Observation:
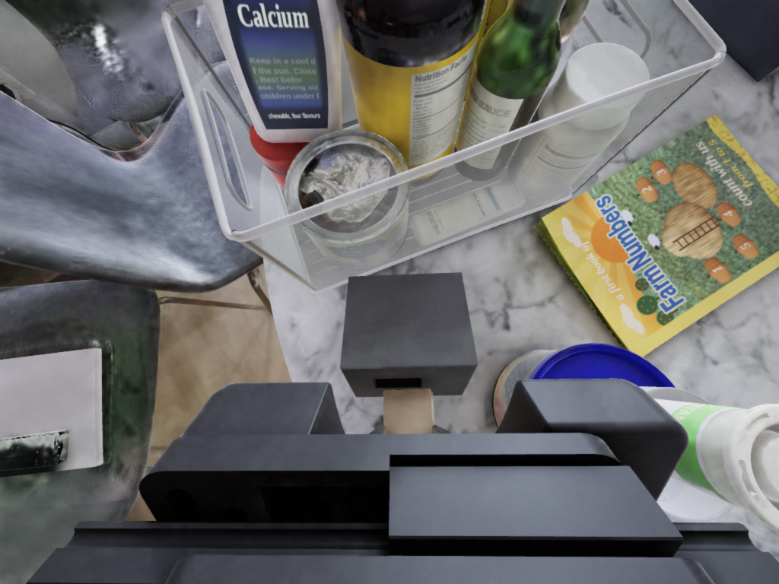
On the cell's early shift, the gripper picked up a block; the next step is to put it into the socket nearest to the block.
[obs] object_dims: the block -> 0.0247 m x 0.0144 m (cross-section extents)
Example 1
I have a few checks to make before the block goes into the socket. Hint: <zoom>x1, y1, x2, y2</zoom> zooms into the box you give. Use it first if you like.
<zoom>320, 350, 460, 490</zoom>
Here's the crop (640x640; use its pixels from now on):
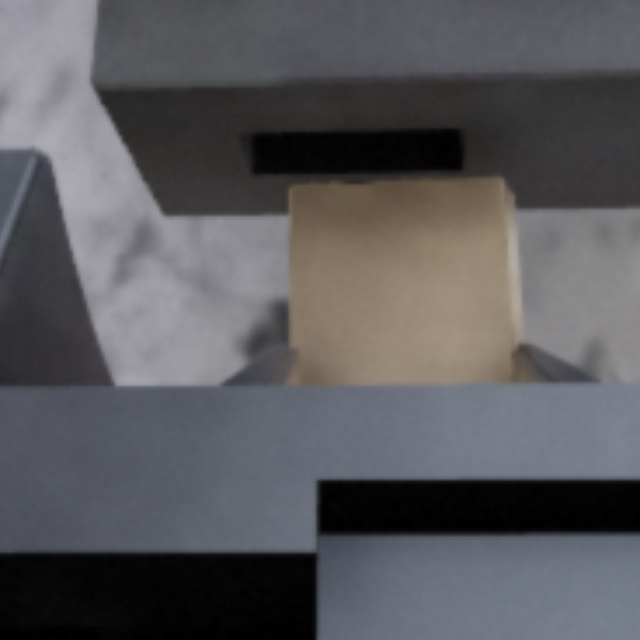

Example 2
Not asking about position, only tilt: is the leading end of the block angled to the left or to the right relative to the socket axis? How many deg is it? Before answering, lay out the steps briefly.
Leading end at [404, 188]
10 mm back along its center line: [407, 279]
If it were straight, that would be at [408, 277]
The difference has a component of 0.4 px to the left
At about 8.72 px/mm, that's 0.4 / 8.72 = 0.0 mm
Its back end leans asin(0.0 / 10) = 0° that way
So: 0°

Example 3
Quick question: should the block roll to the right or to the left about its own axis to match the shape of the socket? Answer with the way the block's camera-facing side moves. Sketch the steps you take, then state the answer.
Across its leading end, its midline runs from [302, 192] to [509, 184]
Matched to the socket, that would run from [300, 190] to [509, 187]
So it's rolled about 9° to the left
So: Right

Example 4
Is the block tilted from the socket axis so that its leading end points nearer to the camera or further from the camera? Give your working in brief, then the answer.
Leading end at [404, 188]
10 mm back along its center line: [407, 279]
If it were straight, that would be at [408, 277]
The difference has a component of 2.9 px further from the camera
At about 2.05 px/mm, that's 2.9 / 2.05 = 1.4 mm
Its back end leans asin(1.4 / 10) = 8° that way, so its leading end points nearer to the camera
So: Nearer

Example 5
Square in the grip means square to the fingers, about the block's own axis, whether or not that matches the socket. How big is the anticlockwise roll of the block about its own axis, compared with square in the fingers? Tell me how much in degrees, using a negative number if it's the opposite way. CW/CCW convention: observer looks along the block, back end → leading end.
10

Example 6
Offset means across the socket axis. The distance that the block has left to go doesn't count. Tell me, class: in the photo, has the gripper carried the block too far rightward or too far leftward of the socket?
It has carried it too far rightward.

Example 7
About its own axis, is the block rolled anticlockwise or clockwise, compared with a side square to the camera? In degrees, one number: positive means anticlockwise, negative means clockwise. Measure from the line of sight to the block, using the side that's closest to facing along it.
9

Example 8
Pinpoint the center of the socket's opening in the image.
[354, 153]

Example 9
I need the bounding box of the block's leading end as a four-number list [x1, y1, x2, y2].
[288, 175, 514, 200]

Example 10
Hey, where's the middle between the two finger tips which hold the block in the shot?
[392, 378]

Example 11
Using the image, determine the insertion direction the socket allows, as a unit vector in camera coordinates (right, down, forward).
[0.00, -0.82, 0.57]

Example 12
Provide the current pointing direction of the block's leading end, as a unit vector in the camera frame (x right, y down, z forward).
[-0.01, -0.90, 0.44]

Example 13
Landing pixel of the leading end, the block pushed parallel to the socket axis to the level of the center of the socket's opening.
[403, 153]
